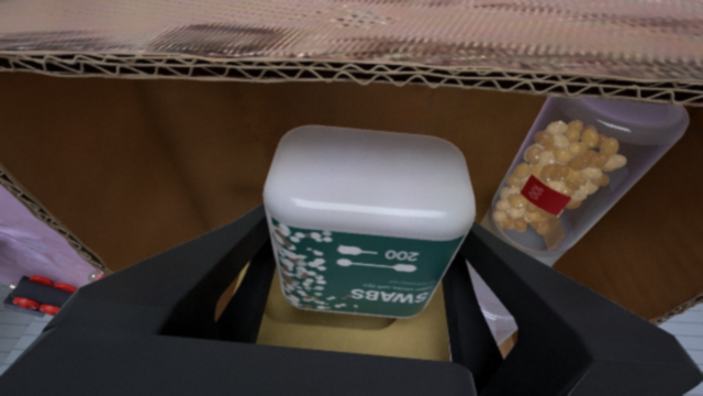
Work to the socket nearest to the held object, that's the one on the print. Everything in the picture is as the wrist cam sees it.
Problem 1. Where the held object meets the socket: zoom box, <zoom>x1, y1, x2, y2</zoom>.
<zoom>200, 6, 590, 396</zoom>
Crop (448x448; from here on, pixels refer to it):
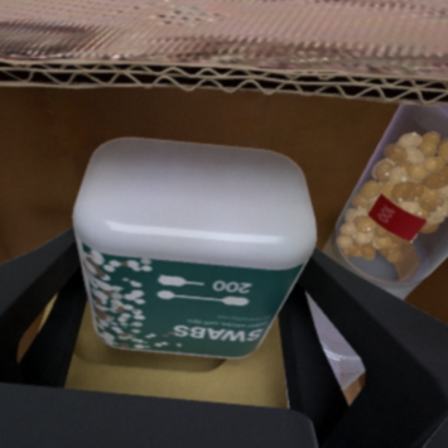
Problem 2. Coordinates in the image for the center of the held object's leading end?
[179, 302]
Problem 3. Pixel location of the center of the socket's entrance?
[151, 316]
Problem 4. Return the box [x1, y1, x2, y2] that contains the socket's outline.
[68, 270, 231, 372]
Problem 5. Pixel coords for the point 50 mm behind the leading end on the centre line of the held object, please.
[193, 214]
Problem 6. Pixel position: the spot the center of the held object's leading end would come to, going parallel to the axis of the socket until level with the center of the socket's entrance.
[179, 315]
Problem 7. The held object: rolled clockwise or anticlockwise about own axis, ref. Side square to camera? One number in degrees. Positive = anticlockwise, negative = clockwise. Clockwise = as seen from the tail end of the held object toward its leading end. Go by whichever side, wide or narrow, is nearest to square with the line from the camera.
5
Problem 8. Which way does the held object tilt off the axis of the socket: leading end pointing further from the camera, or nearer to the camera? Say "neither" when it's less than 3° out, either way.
neither
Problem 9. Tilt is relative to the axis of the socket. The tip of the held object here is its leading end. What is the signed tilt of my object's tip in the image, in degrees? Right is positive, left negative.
-3°
